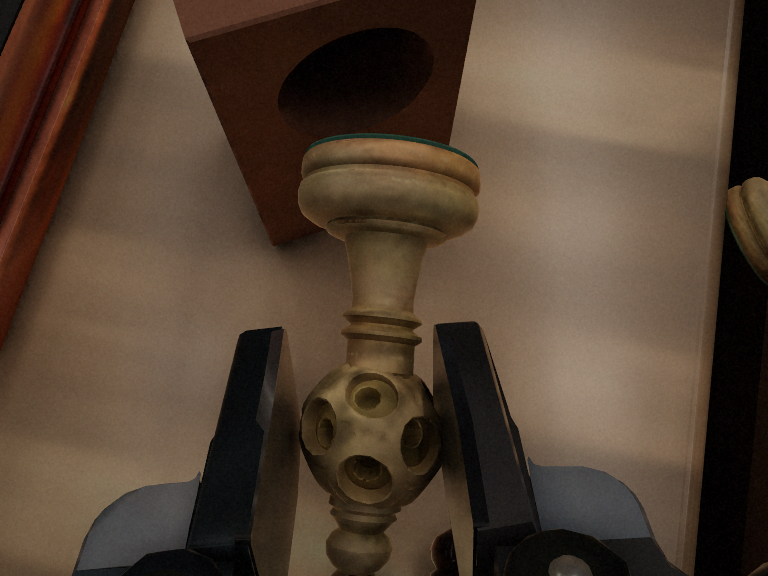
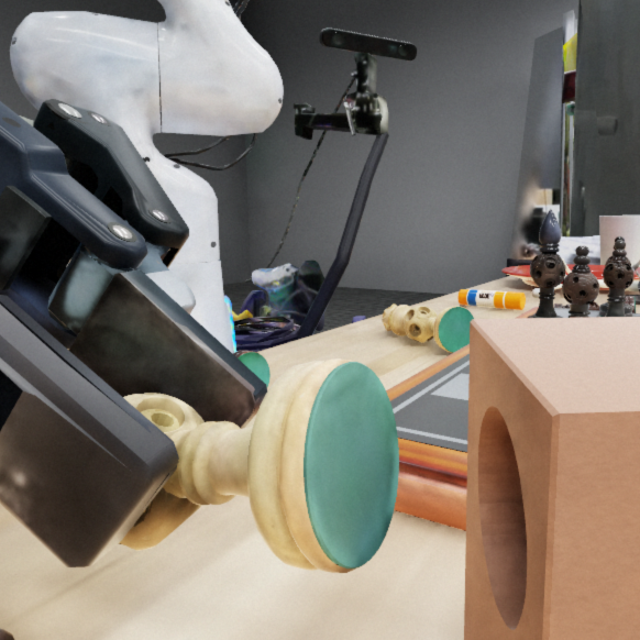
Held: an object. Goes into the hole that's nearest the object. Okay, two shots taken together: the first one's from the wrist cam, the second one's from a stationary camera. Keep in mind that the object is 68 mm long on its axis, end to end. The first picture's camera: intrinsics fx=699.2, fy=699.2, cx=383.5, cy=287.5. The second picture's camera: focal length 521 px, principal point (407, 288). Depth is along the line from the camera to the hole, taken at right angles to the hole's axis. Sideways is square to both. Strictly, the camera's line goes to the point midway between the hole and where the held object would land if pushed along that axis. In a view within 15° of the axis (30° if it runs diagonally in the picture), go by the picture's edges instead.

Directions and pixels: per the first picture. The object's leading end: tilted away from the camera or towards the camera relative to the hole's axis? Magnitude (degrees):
Towards, 6.5 degrees
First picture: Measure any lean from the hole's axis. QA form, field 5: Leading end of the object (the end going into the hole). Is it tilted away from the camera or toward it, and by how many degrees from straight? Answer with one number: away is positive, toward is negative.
-6.5°
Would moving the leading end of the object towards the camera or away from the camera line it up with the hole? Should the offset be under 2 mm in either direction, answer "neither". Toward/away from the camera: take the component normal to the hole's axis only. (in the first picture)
Away
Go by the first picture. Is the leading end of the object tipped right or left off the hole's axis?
Right
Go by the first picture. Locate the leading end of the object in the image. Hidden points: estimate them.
(391, 162)
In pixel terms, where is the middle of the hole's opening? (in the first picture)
(356, 87)
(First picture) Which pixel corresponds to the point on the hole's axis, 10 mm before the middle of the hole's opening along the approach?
(374, 136)
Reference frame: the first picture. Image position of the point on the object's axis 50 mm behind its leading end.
(364, 491)
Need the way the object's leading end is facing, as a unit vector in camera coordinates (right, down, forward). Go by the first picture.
[0.08, -0.99, 0.12]
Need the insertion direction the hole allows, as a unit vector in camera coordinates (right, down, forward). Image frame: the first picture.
[-0.33, -0.90, 0.28]
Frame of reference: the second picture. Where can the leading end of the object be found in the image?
(362, 460)
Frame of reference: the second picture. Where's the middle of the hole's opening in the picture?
(497, 509)
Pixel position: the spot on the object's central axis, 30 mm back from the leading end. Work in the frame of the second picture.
(198, 461)
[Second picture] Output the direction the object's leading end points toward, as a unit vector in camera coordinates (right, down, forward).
[0.93, -0.12, -0.36]
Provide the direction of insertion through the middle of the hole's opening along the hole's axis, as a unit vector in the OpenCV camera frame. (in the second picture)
[1.00, -0.01, 0.07]
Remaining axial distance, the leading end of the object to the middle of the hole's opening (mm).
19.7 mm
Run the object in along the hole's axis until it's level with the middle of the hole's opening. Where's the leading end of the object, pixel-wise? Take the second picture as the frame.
(498, 455)
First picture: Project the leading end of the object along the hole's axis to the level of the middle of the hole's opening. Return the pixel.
(352, 60)
